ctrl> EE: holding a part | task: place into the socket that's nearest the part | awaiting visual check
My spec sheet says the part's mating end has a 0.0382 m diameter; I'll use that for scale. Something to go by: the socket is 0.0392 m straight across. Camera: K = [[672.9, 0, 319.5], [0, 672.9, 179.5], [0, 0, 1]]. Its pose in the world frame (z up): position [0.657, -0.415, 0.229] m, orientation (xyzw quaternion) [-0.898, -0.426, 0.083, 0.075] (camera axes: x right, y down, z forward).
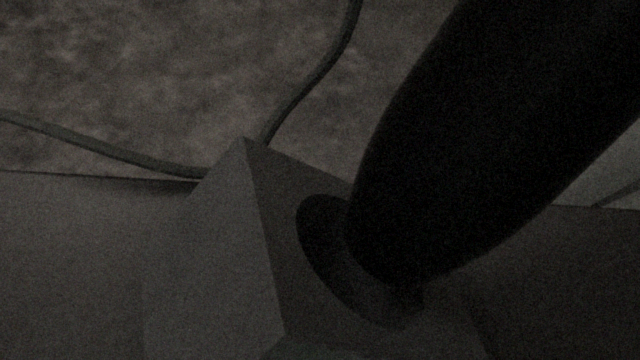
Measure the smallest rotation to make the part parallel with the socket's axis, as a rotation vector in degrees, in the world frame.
[-13, 3, -4]
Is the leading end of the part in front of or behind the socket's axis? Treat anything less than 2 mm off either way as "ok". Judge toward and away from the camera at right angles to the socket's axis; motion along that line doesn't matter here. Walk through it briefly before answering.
Leading end at (385, 248), socket at (362, 258)
Gap along the axis ≈ 3.6 mm
Pushed straight in, it lands at (375, 257)
Its miss has a component of 10.8 px away from the viewer
Scale that way ≈ 2.02 px/mm
Offset = 10.8 / 2.02 = 5.3 mm
Final answer: Behind
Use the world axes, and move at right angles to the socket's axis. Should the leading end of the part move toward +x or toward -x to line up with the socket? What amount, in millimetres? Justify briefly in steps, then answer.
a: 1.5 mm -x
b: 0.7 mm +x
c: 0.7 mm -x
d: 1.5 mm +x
Move toward the bottom of the picture ≈ -2.0 mm, along [1.00, 0.05, -0.08]
Move away from the viewer ≈ -5.3 mm, along [-0.09, 0.52, -0.85]
x: -2.0 × 1.0 + -5.3 × -0.09 = -1.5 mm
Final answer: a
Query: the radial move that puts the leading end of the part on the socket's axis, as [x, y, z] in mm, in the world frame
[-1.5, -2.9, 4.7]
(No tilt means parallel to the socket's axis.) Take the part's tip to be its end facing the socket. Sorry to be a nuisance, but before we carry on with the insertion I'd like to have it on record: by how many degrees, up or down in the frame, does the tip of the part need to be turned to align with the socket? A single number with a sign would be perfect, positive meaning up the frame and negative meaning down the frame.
+6°
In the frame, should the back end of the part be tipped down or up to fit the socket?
down
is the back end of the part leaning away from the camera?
no
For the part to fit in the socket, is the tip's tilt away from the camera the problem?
Yes
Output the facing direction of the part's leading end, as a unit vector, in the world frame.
[0.09, -0.71, -0.70]
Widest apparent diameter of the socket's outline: 168 px
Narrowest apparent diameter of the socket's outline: 82 px
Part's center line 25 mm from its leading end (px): (443, 180)
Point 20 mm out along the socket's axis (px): (420, 205)
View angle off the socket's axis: 61°
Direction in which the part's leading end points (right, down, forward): [-0.44, 0.65, 0.62]
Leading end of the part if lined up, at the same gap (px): (372, 249)
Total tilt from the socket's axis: 14°
